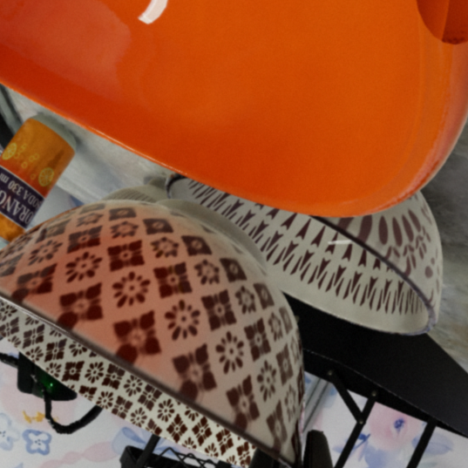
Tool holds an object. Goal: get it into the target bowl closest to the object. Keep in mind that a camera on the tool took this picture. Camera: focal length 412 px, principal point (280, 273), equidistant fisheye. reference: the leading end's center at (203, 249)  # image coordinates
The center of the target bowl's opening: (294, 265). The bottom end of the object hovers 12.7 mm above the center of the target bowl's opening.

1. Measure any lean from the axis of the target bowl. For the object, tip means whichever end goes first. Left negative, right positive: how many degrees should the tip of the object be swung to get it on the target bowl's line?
2°
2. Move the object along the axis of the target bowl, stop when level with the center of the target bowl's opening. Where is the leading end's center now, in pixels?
(220, 220)
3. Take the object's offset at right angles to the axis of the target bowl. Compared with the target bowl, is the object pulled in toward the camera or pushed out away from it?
Pulled in
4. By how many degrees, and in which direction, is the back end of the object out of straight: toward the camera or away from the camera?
19°, toward the camera
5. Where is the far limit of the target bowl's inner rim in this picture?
(271, 284)
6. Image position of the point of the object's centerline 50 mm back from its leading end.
(136, 368)
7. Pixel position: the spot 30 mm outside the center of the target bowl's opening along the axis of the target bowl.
(257, 334)
